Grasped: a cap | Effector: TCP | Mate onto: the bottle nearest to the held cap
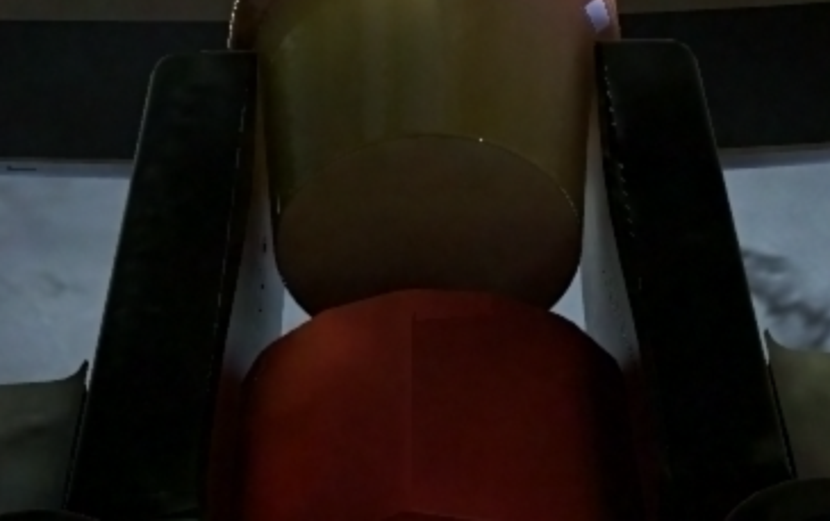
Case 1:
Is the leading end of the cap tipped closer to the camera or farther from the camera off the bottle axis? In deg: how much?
0.3° closer

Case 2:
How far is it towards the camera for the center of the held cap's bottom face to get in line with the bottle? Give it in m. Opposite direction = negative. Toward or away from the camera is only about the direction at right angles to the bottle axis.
+0.007

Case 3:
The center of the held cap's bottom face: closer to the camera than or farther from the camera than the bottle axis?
farther

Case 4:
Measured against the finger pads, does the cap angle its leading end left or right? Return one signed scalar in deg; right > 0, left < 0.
-0.2

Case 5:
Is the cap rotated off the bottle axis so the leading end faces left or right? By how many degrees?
0.3° left
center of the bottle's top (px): (429, 251)
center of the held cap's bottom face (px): (434, 431)
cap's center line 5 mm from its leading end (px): (435, 501)
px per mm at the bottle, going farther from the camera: 12.2
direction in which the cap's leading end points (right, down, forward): [-0.06, -0.62, 0.78]
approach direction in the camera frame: [-0.05, -0.62, 0.78]
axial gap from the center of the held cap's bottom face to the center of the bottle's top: 0.007 m
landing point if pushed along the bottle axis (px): (432, 338)
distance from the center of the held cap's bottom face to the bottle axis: 0.007 m
